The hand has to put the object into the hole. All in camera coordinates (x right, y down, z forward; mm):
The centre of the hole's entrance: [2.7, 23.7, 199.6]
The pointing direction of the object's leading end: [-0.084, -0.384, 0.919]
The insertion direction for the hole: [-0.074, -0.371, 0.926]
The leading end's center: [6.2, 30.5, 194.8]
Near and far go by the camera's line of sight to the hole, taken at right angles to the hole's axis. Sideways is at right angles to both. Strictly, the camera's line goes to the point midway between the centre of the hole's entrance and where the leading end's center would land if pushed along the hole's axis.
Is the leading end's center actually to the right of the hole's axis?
yes
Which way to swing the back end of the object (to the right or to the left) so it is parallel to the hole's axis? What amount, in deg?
0°
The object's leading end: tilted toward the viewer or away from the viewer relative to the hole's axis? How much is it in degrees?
toward, 1°
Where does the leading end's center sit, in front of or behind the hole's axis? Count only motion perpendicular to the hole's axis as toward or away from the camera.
behind
